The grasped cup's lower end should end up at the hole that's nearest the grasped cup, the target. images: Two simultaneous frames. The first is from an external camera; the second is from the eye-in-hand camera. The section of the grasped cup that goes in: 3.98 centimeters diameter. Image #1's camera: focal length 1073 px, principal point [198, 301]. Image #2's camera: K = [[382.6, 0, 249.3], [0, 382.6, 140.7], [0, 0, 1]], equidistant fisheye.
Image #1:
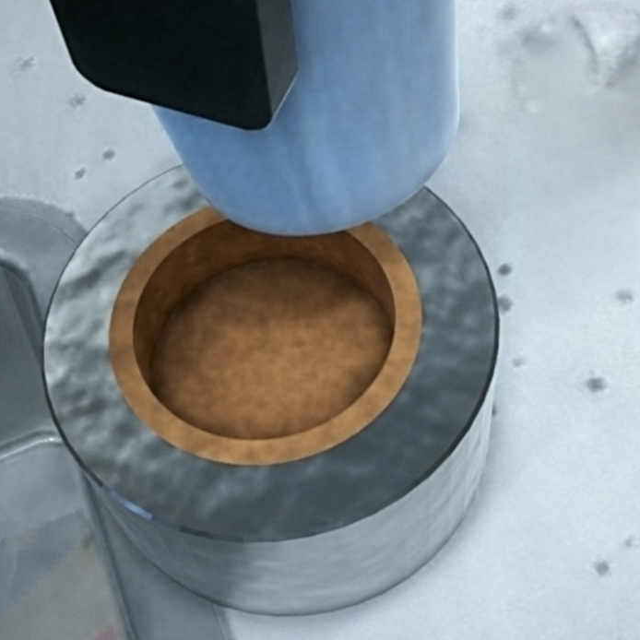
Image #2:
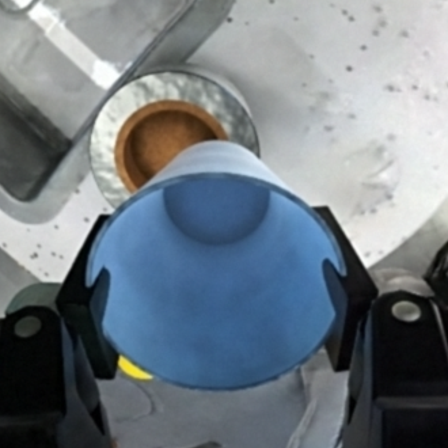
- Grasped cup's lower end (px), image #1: [321, 132]
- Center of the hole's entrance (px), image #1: [261, 318]
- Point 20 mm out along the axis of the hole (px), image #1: [242, 245]
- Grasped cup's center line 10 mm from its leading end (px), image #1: [306, 80]
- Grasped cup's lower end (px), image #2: [216, 194]
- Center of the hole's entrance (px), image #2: [172, 159]
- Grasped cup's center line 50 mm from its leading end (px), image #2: [216, 261]
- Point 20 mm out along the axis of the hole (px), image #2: [165, 177]
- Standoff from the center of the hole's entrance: 25 mm
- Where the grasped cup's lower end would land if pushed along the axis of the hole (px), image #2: [217, 168]
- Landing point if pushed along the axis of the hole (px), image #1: [334, 236]
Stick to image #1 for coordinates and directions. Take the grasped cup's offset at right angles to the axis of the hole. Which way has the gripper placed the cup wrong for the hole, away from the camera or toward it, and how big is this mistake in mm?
Away from the camera, 13 mm.
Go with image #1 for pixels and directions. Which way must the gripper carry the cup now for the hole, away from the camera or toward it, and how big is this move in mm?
Toward the camera, 13 mm.
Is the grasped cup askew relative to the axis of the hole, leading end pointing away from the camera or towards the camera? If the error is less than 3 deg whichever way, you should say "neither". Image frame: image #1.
Towards
